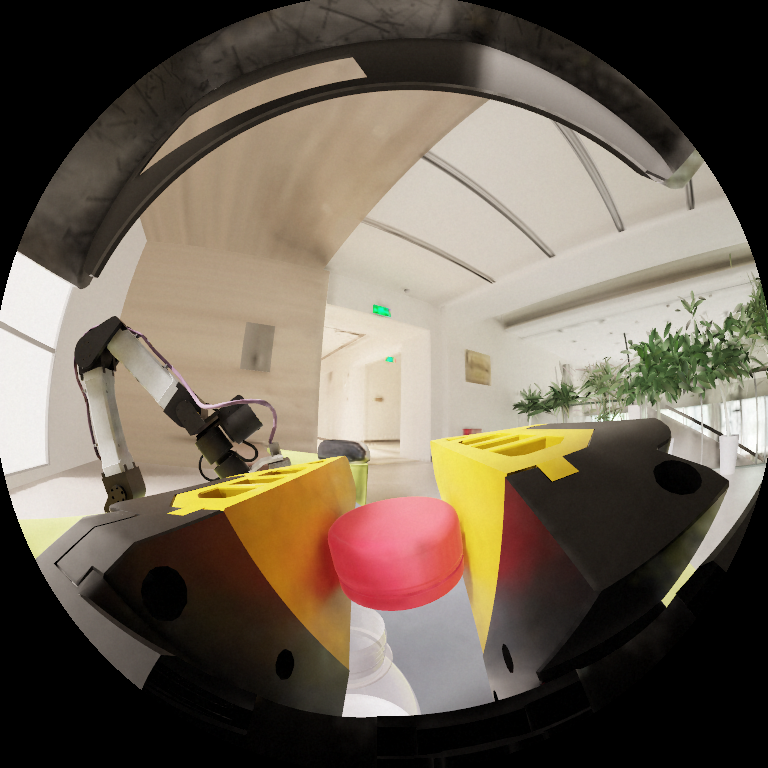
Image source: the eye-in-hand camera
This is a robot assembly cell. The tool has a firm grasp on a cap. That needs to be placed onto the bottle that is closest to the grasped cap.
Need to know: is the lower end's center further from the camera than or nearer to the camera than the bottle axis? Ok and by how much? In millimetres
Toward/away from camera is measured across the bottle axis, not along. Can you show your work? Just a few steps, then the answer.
Lower end at [401, 572], bottle at [342, 630]
Gap along the axis ≈ 30.9 mm
Pushed straight on, it lands at [397, 649]
Its miss has a component of 18.5 px nearer to the camera
Scale that way ≈ 2.02 px/mm
Offset = 18.5 / 2.02 = 9.2 mm
So: Nearer, 9.2 mm
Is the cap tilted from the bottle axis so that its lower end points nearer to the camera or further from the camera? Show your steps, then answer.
If it were straight, the cap would be seen about 58° from end-on
It's seen about 56° from end-on
Its back end leans 58 - 56 = 2° nearer to the camera, so its lower end points further from the camera
So: Further
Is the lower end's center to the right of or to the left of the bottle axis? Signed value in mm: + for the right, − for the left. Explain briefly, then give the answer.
Lower end at [401, 572], bottle at [342, 630]
Gap along the axis ≈ 30.9 mm
Pushed straight on, it lands at [397, 649]
Its miss has a component of 54.4 px to the right
Scale that way ≈ 3.27 px/mm
Offset = 54.4 / 3.27 = 16.6 mm
So: 16.6
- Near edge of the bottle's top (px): [338, 659]
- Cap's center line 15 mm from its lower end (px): [392, 522]
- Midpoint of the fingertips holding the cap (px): [391, 466]
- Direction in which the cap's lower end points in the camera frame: [0.17, 0.98, -0.10]
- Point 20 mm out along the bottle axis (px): [340, 585]
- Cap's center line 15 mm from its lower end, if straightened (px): [404, 520]
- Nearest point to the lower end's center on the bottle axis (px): [339, 555]
